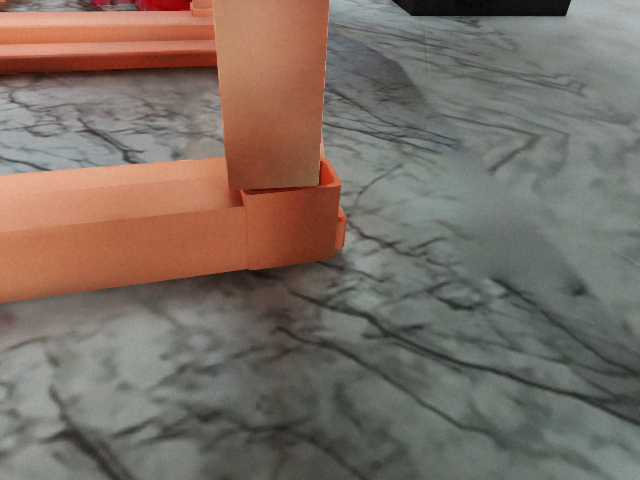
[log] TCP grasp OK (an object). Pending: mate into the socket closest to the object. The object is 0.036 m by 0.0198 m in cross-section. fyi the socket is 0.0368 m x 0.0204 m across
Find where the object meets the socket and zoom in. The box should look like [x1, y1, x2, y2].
[50, 0, 400, 350]
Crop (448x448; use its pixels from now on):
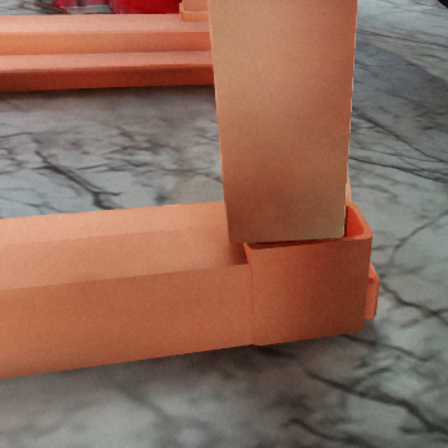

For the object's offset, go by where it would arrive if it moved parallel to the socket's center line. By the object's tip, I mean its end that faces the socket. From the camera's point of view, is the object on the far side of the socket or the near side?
The near side

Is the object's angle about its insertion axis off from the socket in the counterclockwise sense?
No.

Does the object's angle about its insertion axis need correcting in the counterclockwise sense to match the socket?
Yes.
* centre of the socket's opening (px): (305, 224)
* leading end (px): (283, 223)
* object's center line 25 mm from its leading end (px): (283, 150)
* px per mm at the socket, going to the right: 3.1
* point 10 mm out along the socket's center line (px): (305, 196)
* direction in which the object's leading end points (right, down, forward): [-0.05, 0.76, 0.65]
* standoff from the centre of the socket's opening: 2.3 mm
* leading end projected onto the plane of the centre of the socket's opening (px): (283, 229)
